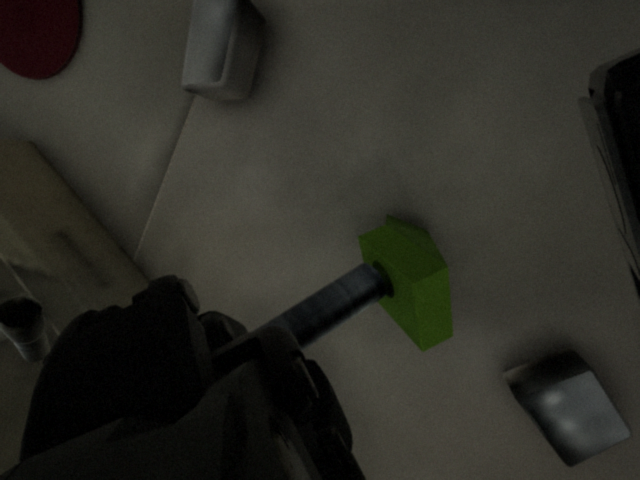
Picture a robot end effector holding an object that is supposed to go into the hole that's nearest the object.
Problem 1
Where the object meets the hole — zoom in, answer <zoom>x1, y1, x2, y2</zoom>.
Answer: <zoom>230, 170, 420, 360</zoom>
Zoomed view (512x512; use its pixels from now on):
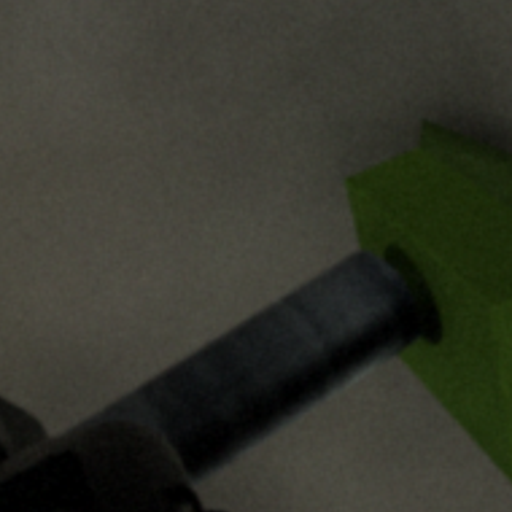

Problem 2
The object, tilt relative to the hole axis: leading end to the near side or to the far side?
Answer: far side

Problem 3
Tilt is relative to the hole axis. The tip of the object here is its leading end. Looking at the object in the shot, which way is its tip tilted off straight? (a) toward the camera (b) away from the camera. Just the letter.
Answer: b

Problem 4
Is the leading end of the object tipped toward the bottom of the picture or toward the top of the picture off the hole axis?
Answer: up

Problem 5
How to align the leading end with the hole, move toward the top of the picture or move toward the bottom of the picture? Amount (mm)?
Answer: 2 mm down
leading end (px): (393, 290)
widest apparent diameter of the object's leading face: 100 px
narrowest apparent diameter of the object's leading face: 40 px
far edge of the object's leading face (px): (376, 299)
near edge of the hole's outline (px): (429, 286)
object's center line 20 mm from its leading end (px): (303, 348)
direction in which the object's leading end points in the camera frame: [0.83, -0.46, 0.32]
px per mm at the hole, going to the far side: 1.7
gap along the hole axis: 4 mm
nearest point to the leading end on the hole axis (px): (395, 302)
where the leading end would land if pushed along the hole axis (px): (410, 282)
